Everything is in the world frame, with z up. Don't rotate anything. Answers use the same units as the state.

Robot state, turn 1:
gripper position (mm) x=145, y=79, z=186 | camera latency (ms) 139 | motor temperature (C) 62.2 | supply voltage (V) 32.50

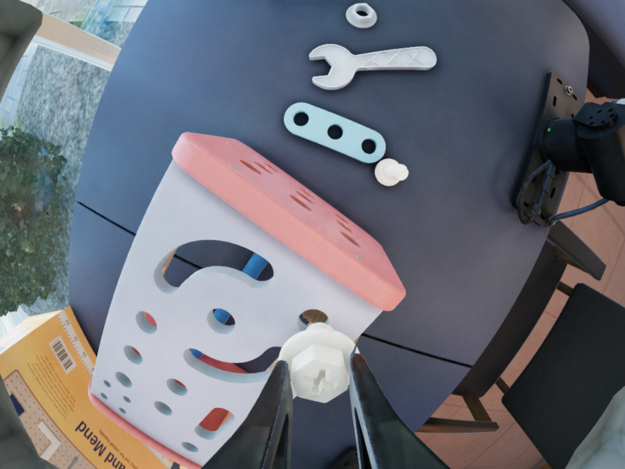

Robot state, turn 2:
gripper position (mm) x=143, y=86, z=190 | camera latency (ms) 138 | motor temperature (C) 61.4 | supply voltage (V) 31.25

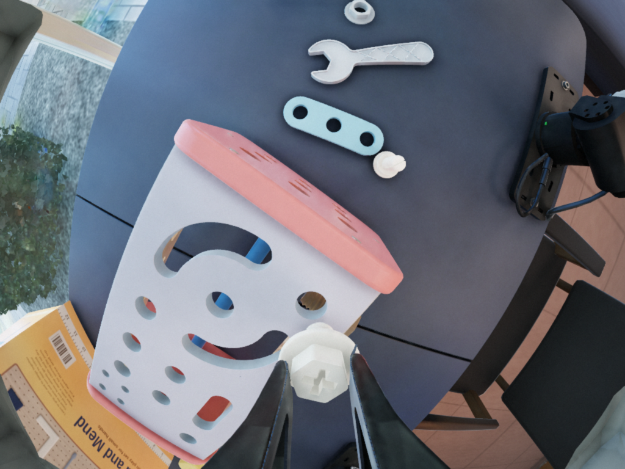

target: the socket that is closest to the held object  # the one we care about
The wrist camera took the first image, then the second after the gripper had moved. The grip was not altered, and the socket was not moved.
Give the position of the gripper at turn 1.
x=145, y=79, z=186

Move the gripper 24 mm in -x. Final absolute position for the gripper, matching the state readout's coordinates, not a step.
x=119, y=86, z=190
